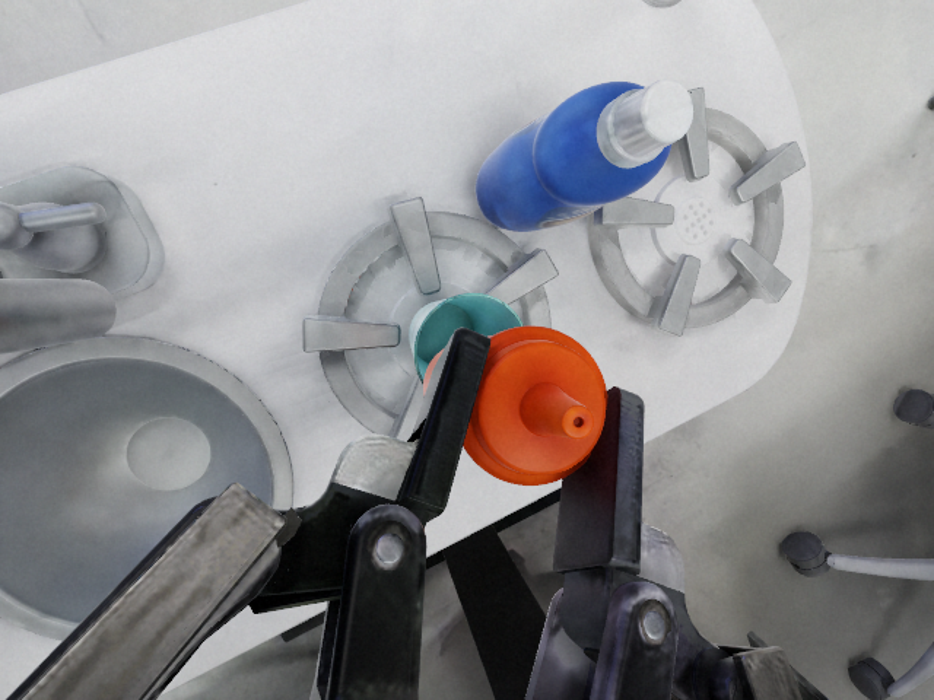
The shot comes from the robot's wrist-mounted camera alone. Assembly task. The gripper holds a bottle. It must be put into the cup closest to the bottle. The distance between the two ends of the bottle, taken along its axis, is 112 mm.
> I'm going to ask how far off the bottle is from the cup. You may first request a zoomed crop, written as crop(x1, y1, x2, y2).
crop(220, 220, 660, 660)
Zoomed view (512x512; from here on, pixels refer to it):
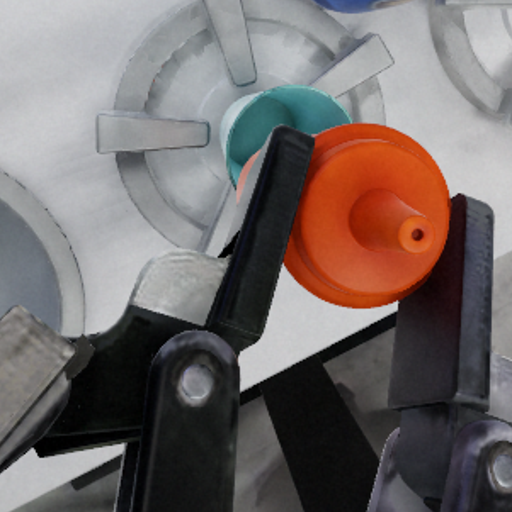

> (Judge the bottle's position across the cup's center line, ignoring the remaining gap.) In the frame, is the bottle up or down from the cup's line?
It's down from the line in the frame.

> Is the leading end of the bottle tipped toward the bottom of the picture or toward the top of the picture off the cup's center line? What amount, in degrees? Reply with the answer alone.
9° down

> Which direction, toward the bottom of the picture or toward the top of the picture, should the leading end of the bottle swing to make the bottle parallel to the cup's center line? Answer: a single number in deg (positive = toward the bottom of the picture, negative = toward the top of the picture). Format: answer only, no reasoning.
-9

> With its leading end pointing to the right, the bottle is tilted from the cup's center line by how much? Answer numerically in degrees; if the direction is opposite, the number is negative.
4

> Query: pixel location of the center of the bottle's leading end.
(287, 193)

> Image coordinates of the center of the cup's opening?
(294, 153)

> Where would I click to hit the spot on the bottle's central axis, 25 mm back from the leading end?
(302, 197)

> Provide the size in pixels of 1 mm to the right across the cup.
2.8

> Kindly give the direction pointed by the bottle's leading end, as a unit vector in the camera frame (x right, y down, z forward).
[-0.17, 0.02, 0.99]

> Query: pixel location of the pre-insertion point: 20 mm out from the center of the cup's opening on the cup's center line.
(309, 162)

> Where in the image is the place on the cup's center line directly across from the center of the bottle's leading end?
(301, 157)

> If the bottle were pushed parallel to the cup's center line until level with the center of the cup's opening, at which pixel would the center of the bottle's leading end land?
(281, 187)

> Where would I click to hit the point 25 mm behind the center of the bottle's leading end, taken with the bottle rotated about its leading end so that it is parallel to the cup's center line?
(307, 210)
